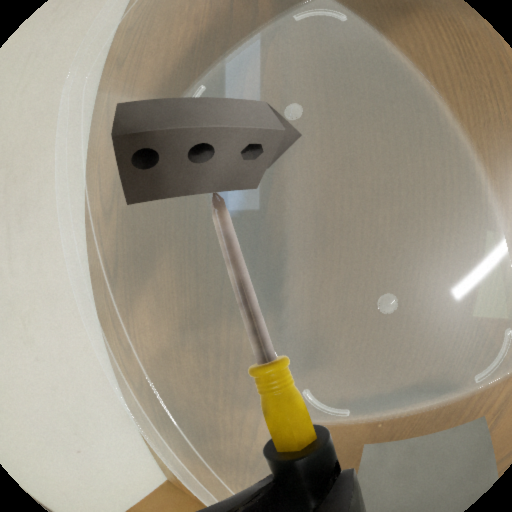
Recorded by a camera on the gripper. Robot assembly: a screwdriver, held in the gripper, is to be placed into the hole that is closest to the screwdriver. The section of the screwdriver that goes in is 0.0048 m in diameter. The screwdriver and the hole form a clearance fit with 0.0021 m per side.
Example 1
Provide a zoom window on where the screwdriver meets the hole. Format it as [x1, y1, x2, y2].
[100, 120, 300, 320]
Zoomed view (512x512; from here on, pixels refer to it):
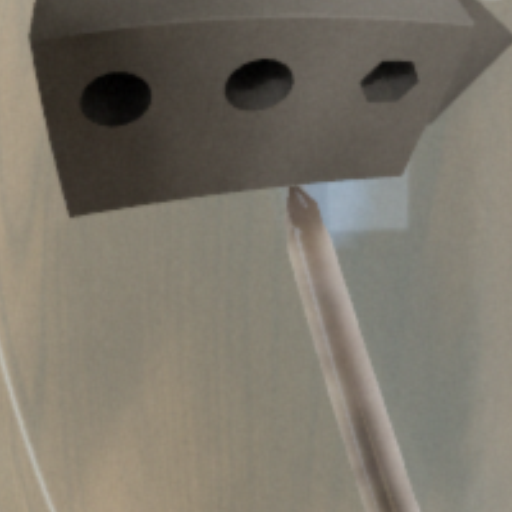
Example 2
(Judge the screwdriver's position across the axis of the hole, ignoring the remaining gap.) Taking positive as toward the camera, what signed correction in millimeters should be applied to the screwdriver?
+1.5 mm
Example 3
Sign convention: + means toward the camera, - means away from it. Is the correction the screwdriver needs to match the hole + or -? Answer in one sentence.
The correction is +.
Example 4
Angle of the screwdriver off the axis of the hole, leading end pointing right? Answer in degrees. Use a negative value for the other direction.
+1
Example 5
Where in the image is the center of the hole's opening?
(259, 85)
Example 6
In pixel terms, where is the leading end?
(292, 188)
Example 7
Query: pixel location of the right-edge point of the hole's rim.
(293, 75)
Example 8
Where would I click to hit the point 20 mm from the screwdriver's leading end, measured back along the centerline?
(339, 343)
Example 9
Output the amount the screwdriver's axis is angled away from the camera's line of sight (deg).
54
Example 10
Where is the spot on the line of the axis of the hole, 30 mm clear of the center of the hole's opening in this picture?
(317, 280)
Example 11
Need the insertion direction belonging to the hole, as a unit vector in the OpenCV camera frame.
[-0.32, -0.89, 0.31]
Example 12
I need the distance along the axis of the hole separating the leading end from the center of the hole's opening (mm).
16.7
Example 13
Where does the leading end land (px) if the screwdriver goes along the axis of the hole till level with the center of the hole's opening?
(264, 93)
